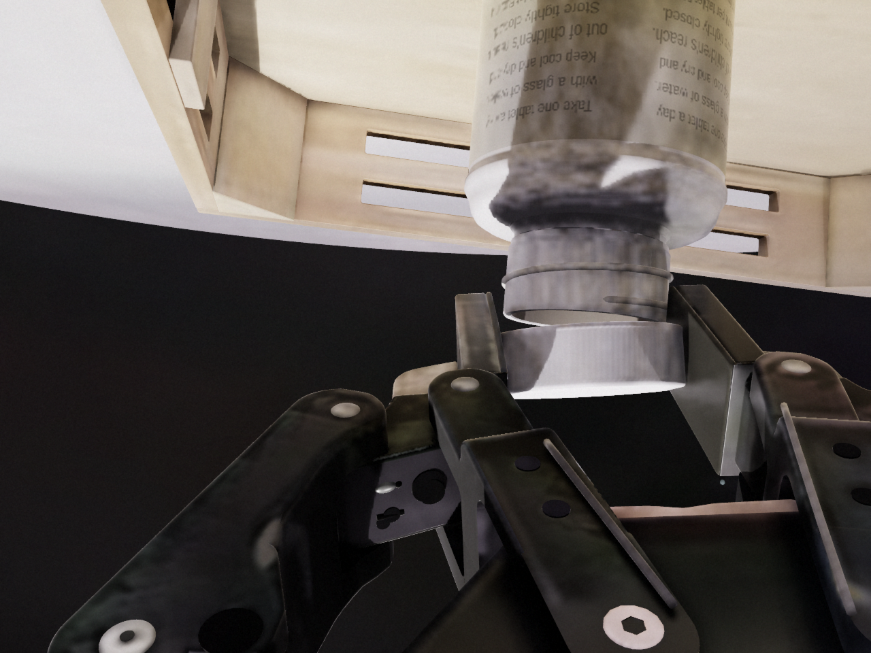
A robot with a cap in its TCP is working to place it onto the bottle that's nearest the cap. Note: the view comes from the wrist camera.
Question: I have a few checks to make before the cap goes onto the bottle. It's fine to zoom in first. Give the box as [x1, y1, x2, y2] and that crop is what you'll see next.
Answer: [410, 150, 760, 500]
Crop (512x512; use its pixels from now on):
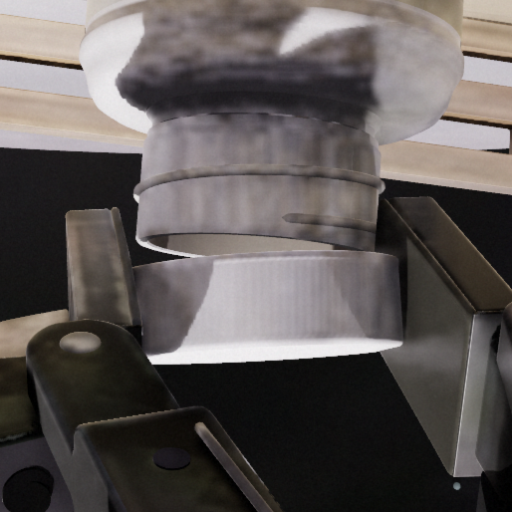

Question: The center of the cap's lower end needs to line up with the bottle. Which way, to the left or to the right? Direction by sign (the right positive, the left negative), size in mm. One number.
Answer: 0.3

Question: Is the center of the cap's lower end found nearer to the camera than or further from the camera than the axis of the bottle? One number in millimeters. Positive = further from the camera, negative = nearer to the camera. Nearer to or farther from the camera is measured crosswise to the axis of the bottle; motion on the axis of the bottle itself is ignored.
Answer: -12.9

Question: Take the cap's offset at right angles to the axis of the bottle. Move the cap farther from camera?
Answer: Yes

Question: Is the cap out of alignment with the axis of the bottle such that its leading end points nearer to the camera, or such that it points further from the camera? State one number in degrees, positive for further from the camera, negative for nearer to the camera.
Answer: 1
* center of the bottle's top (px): [253, 250]
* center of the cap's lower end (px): [249, 271]
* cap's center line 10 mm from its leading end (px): [254, 344]
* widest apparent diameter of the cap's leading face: 298 px
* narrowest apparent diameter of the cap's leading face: 34 px
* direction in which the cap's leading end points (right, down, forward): [-0.04, -0.99, 0.14]
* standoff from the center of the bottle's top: 4.6 mm
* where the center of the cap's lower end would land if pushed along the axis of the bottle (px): [252, 238]
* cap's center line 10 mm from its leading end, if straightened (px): [244, 344]
